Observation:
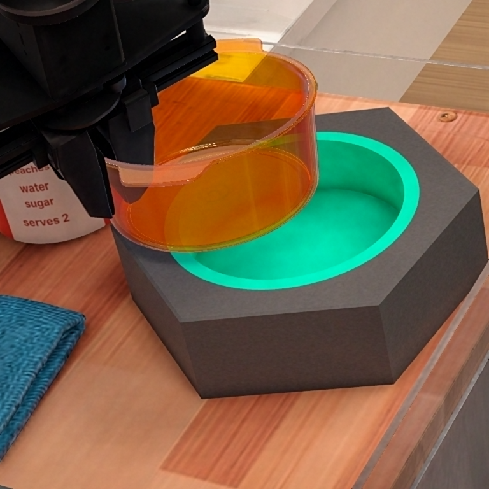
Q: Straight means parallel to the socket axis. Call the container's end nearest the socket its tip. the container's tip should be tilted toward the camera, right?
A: no
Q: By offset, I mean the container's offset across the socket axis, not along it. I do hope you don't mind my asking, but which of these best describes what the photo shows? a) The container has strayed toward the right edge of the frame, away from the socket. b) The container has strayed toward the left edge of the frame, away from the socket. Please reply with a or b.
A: b
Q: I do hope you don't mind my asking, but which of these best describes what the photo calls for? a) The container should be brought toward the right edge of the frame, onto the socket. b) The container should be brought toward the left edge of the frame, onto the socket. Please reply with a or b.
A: a
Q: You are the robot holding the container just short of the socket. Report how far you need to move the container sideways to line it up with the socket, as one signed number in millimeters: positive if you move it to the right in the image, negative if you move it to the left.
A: +26.1 mm
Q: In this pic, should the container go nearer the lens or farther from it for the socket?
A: Nearer
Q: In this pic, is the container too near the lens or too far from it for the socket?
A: Too far
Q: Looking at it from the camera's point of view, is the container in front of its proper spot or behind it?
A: behind
